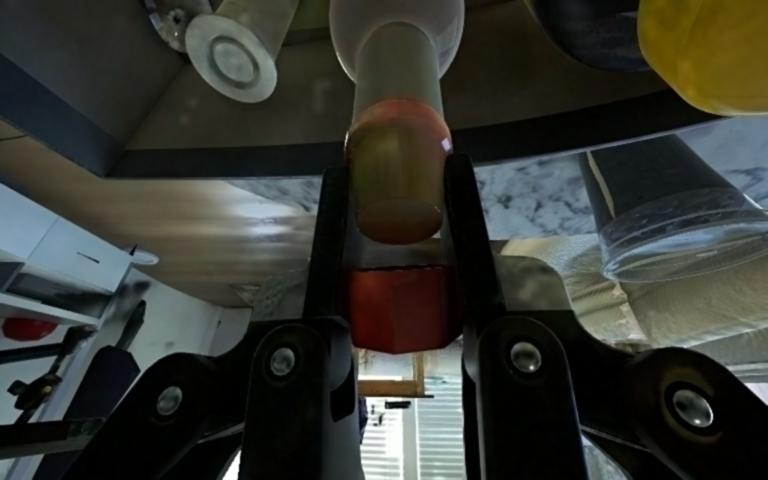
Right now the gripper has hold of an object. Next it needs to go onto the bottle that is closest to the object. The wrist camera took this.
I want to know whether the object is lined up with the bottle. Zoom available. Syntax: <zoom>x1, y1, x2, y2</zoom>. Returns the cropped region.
<zoom>290, 180, 480, 370</zoom>
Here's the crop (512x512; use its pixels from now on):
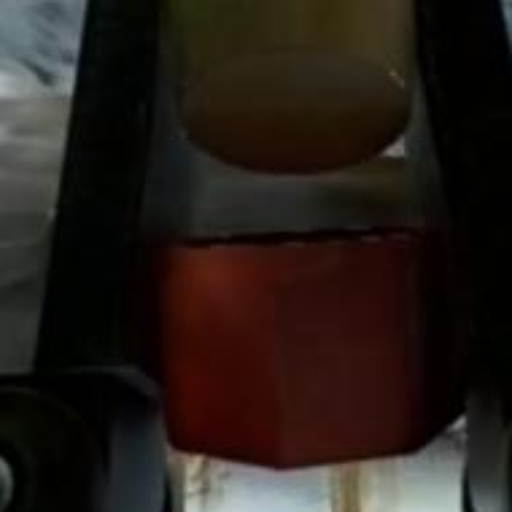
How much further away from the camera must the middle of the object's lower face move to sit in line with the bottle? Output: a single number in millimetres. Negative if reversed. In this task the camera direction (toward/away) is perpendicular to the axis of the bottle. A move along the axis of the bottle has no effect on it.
-6.7
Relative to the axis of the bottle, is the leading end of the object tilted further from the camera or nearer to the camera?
nearer
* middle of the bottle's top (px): x=294, y=121
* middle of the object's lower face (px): x=297, y=234
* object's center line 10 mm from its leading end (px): x=305, y=359
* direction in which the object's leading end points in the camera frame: [-0.06, -1.00, 0.05]
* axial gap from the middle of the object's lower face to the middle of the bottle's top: 6.6 mm
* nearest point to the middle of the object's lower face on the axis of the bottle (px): x=295, y=197
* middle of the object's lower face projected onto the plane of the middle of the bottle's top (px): x=296, y=163
